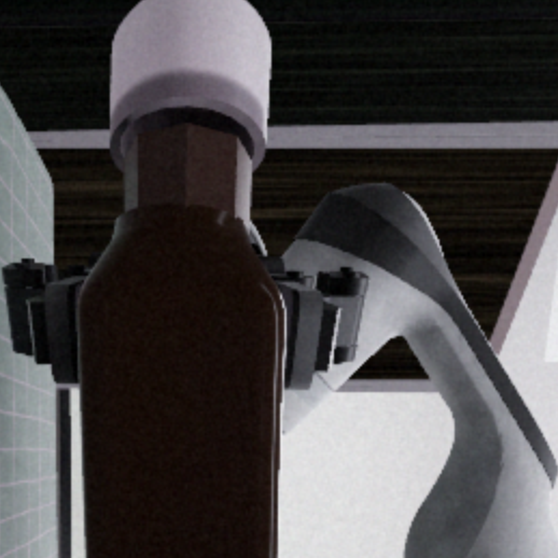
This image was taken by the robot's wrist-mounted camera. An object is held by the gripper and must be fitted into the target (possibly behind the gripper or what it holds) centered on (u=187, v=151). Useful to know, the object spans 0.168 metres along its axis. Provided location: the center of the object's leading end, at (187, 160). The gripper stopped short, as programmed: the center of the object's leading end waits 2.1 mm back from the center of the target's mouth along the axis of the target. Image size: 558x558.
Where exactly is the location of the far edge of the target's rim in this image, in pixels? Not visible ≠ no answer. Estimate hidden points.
(186, 185)
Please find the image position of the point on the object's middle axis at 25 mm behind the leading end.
(186, 272)
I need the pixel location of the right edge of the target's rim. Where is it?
(254, 153)
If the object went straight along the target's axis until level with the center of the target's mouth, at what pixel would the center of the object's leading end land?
(188, 150)
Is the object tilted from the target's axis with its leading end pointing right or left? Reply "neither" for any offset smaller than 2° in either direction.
neither
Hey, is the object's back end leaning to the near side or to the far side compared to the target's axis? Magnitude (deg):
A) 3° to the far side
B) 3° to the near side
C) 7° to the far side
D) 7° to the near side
A
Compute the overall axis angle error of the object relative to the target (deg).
3
